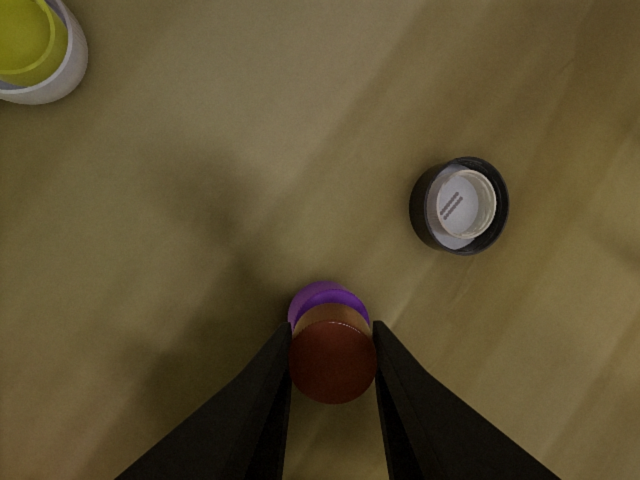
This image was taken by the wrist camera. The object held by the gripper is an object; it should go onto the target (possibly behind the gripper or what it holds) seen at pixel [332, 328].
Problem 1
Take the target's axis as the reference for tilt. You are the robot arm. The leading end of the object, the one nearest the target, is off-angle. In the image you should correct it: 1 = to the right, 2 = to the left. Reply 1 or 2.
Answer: 2
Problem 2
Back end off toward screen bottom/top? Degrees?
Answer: Toward screen bottom, 3°
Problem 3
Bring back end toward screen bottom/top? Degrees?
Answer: Toward screen top, 3°
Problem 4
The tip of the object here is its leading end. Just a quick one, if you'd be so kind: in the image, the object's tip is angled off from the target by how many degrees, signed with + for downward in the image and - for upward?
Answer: -3°
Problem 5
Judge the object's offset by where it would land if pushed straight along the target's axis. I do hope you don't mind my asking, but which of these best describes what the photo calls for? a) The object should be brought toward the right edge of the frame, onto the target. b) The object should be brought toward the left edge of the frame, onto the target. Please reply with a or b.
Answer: a
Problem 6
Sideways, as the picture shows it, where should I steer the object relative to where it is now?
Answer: Further right
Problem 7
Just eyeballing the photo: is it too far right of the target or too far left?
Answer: It's too far left.
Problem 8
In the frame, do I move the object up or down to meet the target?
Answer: up
